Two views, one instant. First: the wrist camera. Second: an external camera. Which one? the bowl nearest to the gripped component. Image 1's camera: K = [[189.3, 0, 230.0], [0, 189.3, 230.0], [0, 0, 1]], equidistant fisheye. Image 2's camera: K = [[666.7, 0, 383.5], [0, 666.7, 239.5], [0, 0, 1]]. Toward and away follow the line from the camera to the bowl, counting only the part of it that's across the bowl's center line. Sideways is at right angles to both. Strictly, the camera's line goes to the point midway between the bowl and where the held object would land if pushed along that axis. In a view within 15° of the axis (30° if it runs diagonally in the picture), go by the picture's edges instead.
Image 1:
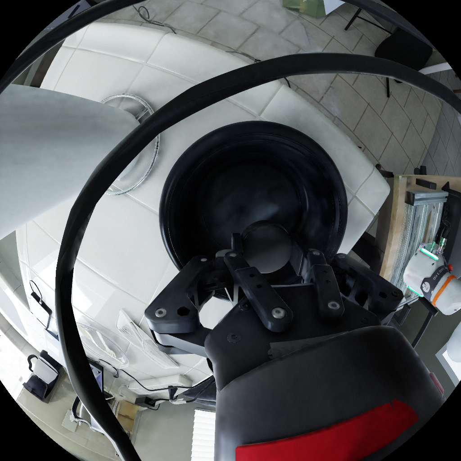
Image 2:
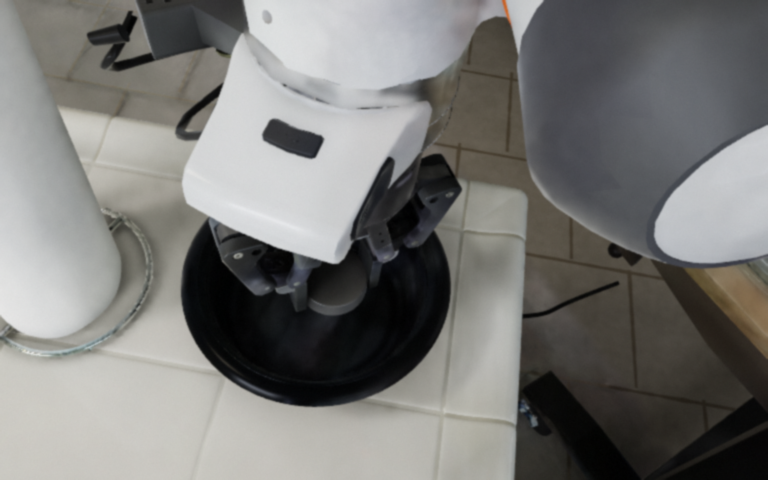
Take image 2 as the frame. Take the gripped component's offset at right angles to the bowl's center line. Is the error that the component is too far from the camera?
No
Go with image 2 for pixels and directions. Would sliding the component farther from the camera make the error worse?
No
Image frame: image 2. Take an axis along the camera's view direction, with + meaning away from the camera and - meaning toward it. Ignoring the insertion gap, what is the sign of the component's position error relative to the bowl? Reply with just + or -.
-
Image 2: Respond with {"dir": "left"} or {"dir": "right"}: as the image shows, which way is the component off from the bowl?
{"dir": "right"}
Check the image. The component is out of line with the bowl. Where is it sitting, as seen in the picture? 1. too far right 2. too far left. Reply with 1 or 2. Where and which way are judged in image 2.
1
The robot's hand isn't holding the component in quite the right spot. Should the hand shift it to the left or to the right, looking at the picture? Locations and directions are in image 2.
It should shift it to the left.
